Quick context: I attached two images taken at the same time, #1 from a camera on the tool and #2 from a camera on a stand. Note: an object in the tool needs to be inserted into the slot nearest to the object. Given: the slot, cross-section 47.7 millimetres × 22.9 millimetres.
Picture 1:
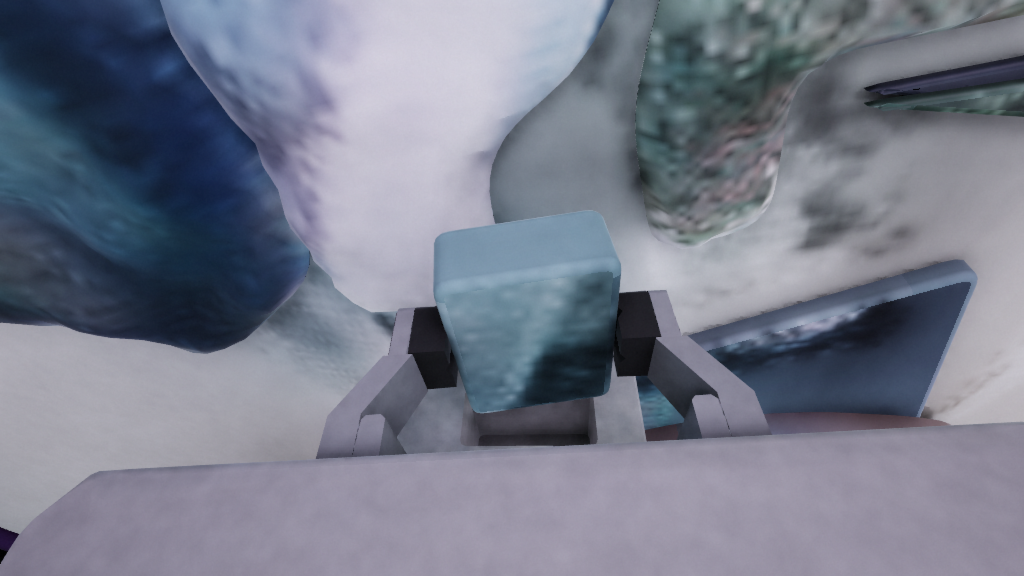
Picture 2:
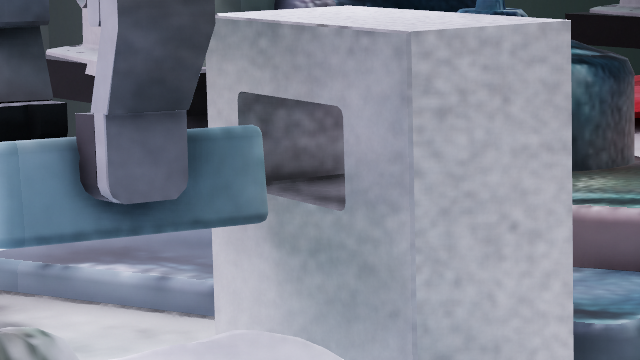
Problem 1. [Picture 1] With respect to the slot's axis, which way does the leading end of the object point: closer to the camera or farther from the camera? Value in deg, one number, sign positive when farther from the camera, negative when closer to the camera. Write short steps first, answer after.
Leading end at [537, 379]
50 mm back along its center line: [523, 279]
If it were straight, that would be at [528, 276]
The difference has a component of 2.7 px closer to the camera
At about 2.66 px/mm, that's 2.7 / 2.66 = 1.0 mm
Its tail end leans asin(1.0 / 50) = 1° that way, so its leading end points farther from the camera
=> 1

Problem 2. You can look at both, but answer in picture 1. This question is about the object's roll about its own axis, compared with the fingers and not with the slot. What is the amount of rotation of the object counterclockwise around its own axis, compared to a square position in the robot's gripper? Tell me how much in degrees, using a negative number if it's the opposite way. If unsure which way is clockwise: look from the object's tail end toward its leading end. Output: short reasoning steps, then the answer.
Across its leading end, its midline runs from [474, 389] to [600, 370]
Square in the fingers, that would run from [474, 384] to [601, 375]
So it's rolled about 5° counterclockwise
=> 5

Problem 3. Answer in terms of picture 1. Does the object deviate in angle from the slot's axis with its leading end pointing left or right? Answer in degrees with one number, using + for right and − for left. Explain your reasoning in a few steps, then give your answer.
Leading end at [537, 379]
50 mm back along its center line: [523, 279]
If it were straight, that would be at [528, 276]
The difference has a component of 4.9 px left
At about 3.77 px/mm, that's 4.9 / 3.77 = 1.3 mm
Its tail end leans asin(1.3 / 50) = 1° that way, so its leading end points right
=> 1

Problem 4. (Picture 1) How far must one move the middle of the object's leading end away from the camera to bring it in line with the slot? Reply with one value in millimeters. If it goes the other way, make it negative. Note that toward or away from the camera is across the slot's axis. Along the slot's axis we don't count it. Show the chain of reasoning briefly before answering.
Picture 1: leading end at [537, 379], slot at [528, 415]
Picture 2: leading end at [221, 175], slot at [289, 149]
Let g be the gap along the axis, d the offset away from picture 1's camera, and s the offset to the right in picture 1
s ≈ 4.4 mm
In picture 1 it looks 11.3 mm out along the axis: 0.48 g + 0.88 d - 0.02 s = 11.3
In picture 2 it looks 15.7 mm out along the axis: 0.87 g + 0.03 d + 0.49 s = 15.7
Solving: g = 15.4 mm, d = 4.5 mm
=> -4.5

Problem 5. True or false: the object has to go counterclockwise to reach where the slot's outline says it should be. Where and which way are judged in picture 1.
False.

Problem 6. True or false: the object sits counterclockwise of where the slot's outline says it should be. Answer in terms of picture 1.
True.
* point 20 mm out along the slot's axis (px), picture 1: [524, 385]
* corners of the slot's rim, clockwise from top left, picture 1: [465, 388], [592, 386], [598, 445], [459, 446]
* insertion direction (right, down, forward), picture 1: [0.09, 0.69, 0.72]
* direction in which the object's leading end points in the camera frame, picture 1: [0.11, 0.67, 0.73]
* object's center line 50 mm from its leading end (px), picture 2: [13, 193]
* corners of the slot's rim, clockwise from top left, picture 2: [237, 90], [343, 106], [345, 212], [240, 187]
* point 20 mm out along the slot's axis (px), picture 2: [210, 157]
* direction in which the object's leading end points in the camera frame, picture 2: [0.85, -0.08, 0.53]
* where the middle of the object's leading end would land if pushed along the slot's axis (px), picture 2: [281, 168]
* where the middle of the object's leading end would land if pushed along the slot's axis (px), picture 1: [539, 403]

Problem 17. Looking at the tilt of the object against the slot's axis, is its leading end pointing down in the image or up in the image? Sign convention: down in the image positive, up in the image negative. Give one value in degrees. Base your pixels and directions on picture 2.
1
